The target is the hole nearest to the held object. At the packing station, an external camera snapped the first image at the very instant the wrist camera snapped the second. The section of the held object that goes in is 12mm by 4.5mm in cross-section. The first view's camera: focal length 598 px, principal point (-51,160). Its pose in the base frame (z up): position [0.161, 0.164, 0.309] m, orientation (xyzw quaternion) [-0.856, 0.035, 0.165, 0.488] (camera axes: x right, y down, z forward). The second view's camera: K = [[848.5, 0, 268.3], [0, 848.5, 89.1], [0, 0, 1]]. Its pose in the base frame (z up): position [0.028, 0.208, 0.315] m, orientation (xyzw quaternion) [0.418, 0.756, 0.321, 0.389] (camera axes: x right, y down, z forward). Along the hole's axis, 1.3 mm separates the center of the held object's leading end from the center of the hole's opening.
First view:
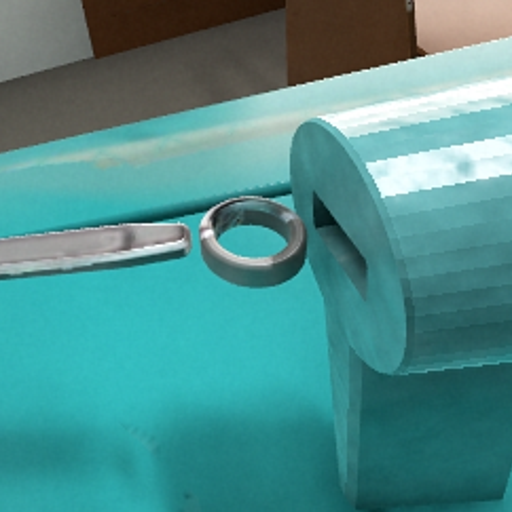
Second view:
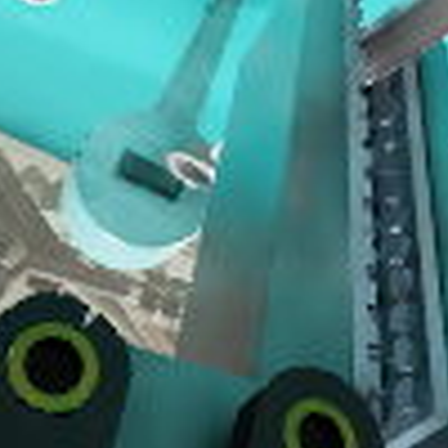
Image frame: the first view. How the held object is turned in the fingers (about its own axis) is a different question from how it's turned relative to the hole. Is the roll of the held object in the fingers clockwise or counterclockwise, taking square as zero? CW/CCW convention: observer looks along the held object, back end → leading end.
clockwise
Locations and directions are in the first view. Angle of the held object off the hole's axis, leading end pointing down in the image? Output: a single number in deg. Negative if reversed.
5
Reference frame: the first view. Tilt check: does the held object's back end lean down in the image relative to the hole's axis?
no
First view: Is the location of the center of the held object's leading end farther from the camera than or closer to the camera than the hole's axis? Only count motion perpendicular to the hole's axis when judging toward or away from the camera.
farther
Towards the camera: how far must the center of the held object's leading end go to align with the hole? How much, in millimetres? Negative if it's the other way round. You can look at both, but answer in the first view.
7
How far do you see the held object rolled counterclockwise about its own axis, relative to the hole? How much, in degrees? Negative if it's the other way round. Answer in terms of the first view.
-11
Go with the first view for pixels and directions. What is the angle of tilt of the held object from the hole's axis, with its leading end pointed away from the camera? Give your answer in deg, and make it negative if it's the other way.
-2
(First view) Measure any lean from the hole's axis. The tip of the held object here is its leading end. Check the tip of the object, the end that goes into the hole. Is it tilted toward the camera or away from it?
Toward the camera
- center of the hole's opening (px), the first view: (337,242)
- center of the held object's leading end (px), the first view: (304,235)
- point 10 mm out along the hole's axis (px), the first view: (243,258)
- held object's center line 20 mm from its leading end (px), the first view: (139,252)
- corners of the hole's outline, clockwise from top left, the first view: (312,187), (367,262), (366,304), (313,226)
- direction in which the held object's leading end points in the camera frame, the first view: [0.94, -0.15, -0.31]
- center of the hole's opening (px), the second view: (150,176)
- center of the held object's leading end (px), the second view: (186,171)
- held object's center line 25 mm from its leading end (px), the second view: (235,137)
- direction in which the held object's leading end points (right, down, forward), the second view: [-0.41, 0.32, 0.85]
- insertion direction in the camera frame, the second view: [-0.35, 0.38, 0.86]
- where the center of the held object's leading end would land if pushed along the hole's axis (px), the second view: (184,173)
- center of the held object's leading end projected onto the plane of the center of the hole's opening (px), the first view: (316,233)
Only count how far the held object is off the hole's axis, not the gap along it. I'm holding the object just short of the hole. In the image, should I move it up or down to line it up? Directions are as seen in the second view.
down
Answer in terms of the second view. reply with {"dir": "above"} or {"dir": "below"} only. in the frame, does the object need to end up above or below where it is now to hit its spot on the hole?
{"dir": "below"}
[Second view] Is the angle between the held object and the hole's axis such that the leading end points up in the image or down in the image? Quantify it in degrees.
3° up
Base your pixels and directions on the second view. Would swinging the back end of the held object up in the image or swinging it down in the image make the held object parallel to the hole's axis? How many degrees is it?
3° up
